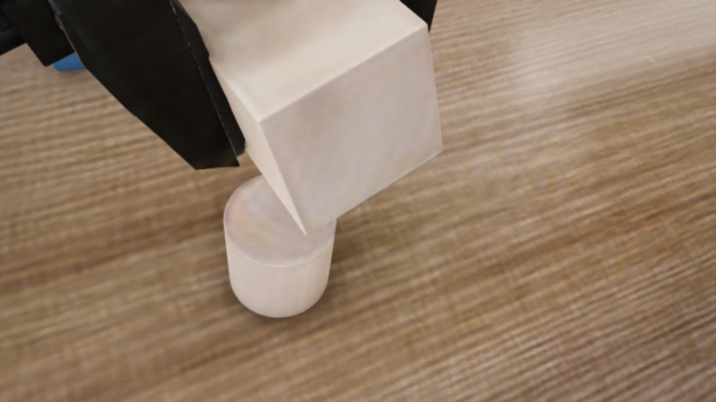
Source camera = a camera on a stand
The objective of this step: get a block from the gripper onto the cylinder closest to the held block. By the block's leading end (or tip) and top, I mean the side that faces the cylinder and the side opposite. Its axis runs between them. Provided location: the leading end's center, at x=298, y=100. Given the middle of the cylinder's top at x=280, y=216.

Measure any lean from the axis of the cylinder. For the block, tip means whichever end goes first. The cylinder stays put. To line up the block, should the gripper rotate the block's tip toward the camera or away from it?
Rotate the tip 3° away from the camera.
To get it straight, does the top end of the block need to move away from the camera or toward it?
Toward
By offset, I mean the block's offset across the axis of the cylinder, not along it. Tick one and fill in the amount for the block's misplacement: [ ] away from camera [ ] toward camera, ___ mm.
Away from camera, 0.8 mm
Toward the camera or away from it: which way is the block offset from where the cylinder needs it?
Away
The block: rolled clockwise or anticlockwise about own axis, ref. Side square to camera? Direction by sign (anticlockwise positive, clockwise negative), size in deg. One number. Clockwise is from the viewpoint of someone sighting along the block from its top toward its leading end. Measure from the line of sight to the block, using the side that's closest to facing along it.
15
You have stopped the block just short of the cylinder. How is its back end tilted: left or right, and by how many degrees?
Left, 16°
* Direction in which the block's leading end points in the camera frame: [0.17, 0.59, 0.79]
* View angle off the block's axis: 48°
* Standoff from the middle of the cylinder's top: 4.28 cm
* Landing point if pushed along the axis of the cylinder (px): x=293, y=214
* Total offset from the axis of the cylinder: 0.32 cm
